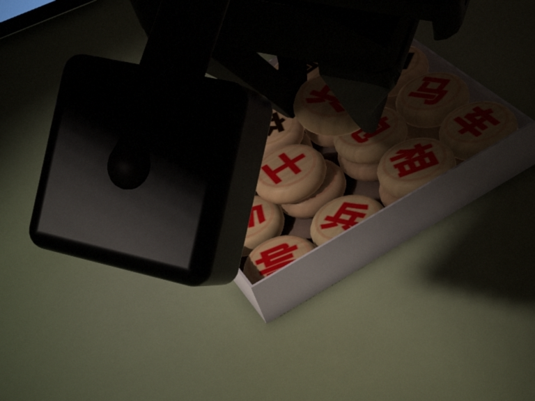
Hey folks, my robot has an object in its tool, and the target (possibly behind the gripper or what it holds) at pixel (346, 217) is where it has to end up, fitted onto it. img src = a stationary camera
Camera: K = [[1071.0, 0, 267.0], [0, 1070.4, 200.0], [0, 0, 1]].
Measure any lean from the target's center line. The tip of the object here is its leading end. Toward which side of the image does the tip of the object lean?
Left
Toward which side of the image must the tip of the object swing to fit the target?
Right
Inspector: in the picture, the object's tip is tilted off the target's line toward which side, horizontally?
Left
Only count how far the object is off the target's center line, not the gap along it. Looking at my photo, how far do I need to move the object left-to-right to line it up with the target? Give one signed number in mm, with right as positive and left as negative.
-7.0 mm
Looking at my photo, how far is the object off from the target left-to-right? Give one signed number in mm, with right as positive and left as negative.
+7.0 mm
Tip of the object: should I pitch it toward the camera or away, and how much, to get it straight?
Toward, 6.2°
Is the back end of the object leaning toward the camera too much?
Yes
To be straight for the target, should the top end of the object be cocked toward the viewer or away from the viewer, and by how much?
Away from the viewer, 6.2°
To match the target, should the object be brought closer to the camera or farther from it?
Closer
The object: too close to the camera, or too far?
Too far
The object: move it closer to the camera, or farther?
Closer
